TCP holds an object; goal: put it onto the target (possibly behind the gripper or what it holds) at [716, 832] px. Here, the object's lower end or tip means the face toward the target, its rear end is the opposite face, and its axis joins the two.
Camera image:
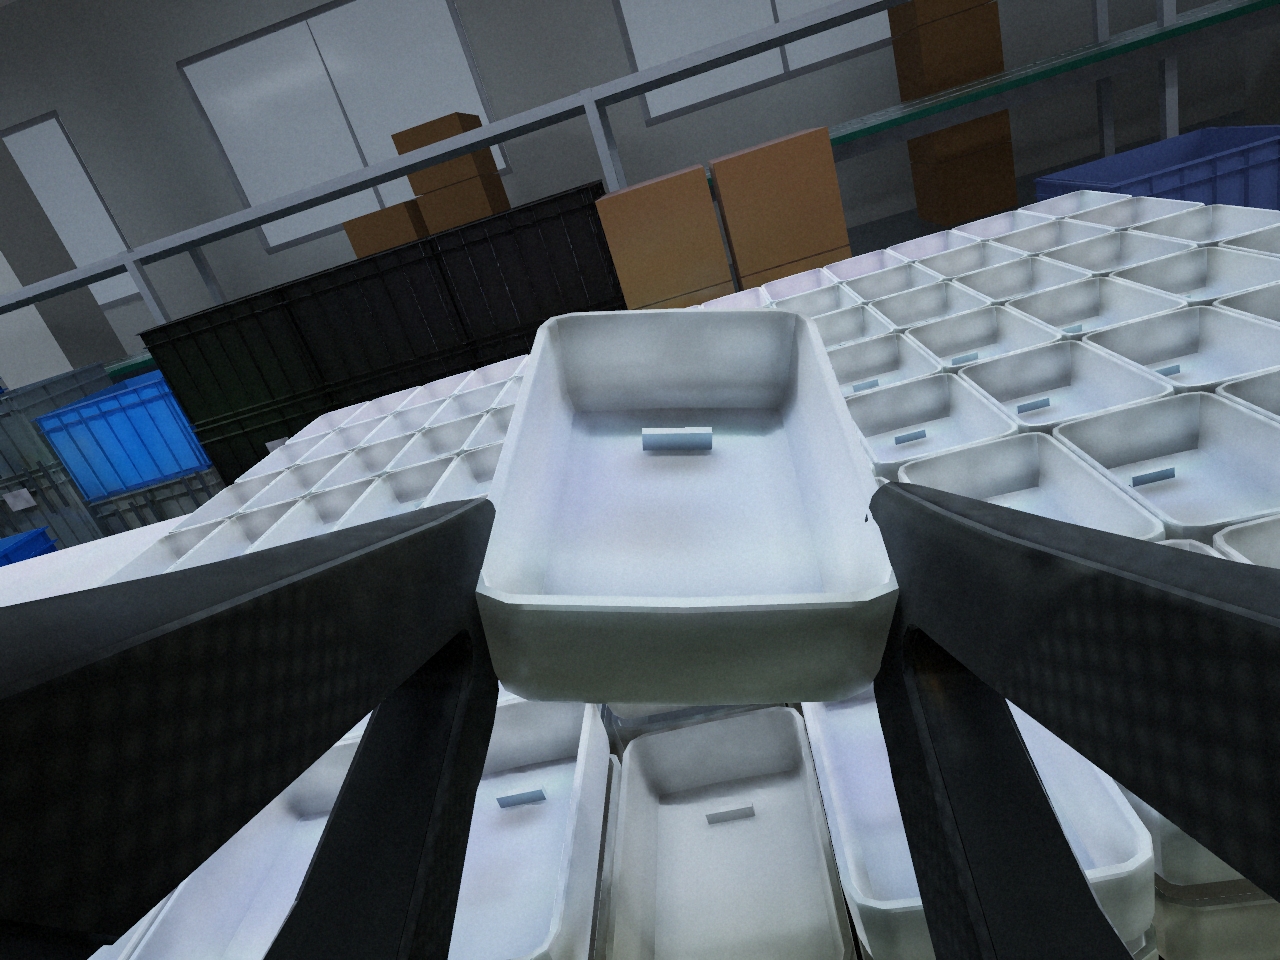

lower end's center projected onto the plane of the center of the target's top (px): (792, 887)
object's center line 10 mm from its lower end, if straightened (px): (657, 464)
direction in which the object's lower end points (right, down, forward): [0.03, 0.80, 0.60]
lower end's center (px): (679, 533)
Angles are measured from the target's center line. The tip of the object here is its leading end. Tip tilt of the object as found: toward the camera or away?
As found, the tip is tilted 16.1° away from the camera.
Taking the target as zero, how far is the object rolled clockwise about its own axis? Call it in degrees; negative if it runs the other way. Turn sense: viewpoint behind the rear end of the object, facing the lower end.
1.1
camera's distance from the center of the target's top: 15.1 cm
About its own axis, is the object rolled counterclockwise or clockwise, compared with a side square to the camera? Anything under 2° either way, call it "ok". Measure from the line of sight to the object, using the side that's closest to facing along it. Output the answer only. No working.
ok
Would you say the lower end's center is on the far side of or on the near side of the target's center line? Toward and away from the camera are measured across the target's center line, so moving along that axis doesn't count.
near side
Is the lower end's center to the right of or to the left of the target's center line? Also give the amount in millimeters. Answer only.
9.2 mm right
